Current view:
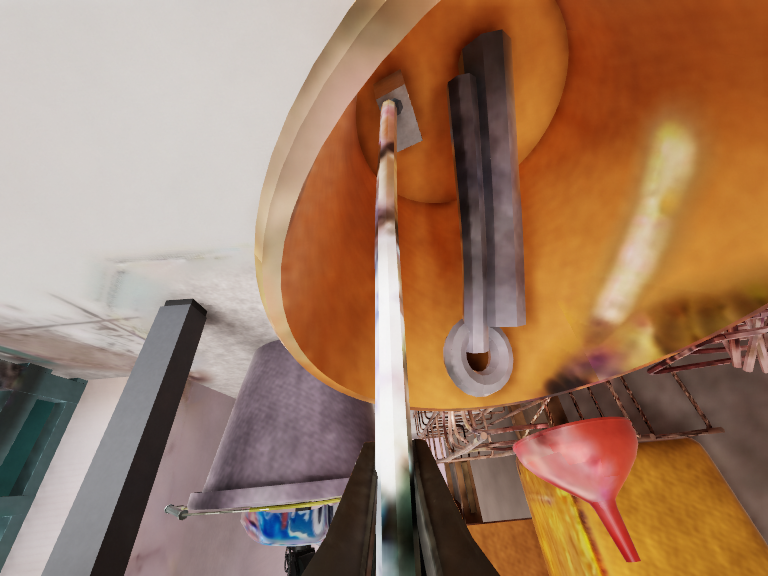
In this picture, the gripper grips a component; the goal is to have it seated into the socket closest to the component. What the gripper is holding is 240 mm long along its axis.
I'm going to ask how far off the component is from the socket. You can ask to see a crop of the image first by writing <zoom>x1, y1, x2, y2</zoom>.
<zoom>320, 60, 420, 160</zoom>
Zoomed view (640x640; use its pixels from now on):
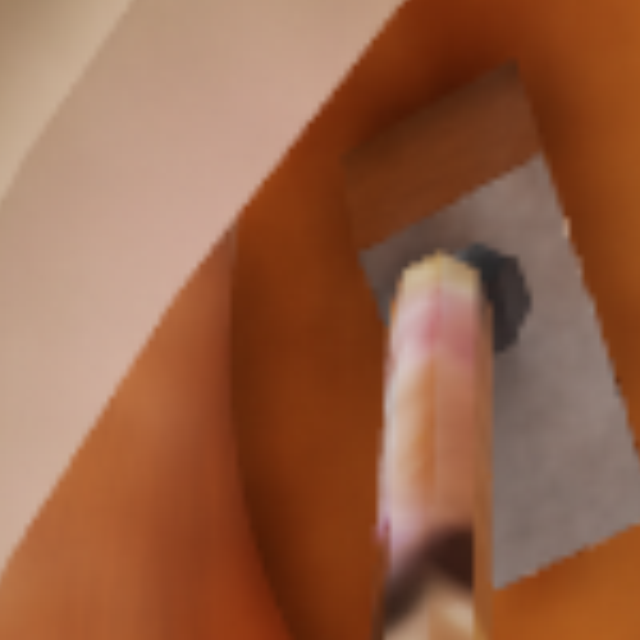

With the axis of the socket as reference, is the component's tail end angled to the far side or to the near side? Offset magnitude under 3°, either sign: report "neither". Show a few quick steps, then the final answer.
If it were straight, the component would be seen about 23° from end-on
It's seen about 24° from end-on
Its tail end leans 24 - 23 = 1° to the far side, so its leading end points to the near side
Final answer: neither

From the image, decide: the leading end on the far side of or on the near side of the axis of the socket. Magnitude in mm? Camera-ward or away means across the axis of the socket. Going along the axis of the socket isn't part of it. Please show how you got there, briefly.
Leading end at (440,309), socket at (476,305)
Gap along the axis ≈ 1.3 mm
Pushed straight in, it lands at (439,303)
Its miss has a component of 13.3 px to the near side
Scale that way ≈ 10.5 px/mm
Offset = 13.3 / 10.5 = 1.3 mm
Final answer: 1.3 mm to the near side

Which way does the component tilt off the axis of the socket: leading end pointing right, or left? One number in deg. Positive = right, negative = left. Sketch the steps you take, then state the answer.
Leading end at (440,309)
30 mm back along its center line: (444,464)
If it were straight, that would be at (470,452)
The difference has a component of 27.9 px left
At about 10.77 px/mm, that's 27.9 / 10.77 = 2.6 mm
Its tail end leans asin(2.6 / 30) = 5° that way, so its leading end points right
Final answer: 5

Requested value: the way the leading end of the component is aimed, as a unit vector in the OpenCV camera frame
[0.00, -0.85, 0.53]

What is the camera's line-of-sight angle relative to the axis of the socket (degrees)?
23

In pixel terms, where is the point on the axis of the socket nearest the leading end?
(477,310)
